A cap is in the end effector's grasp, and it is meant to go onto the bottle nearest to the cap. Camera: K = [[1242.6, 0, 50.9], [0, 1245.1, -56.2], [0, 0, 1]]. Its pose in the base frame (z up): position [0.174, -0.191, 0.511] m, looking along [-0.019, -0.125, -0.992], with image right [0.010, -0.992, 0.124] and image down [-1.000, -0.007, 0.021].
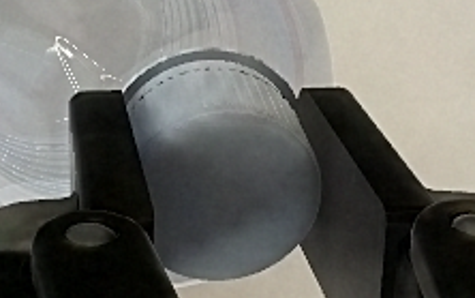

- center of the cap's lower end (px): (203, 135)
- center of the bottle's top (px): (192, 129)
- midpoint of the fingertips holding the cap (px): (205, 153)
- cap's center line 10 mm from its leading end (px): (215, 173)
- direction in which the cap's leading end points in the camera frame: [-0.04, -0.36, 0.93]
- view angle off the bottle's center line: 16.6 degrees
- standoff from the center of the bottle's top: 5.7 mm
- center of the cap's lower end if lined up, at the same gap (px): (202, 136)
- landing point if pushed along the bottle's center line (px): (193, 128)

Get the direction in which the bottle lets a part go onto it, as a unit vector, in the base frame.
[0.00, 0.00, -1.00]

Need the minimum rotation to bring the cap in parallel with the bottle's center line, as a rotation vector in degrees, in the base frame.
[4, 20, 0]

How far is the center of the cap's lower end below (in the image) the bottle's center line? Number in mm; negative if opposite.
-0.1

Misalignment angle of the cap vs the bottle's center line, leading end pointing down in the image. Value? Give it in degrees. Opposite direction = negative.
-19.7

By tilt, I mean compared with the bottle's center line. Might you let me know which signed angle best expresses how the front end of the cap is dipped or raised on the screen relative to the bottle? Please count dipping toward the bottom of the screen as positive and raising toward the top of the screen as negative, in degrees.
-19.7°

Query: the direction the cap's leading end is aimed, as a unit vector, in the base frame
[0.34, -0.07, -0.94]

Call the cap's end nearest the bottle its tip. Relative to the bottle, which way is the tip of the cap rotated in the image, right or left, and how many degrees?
Right, 4.2 degrees

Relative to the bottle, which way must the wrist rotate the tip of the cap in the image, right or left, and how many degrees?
Left, 4.2 degrees
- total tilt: 20.2 degrees
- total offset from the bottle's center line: 0.2 mm
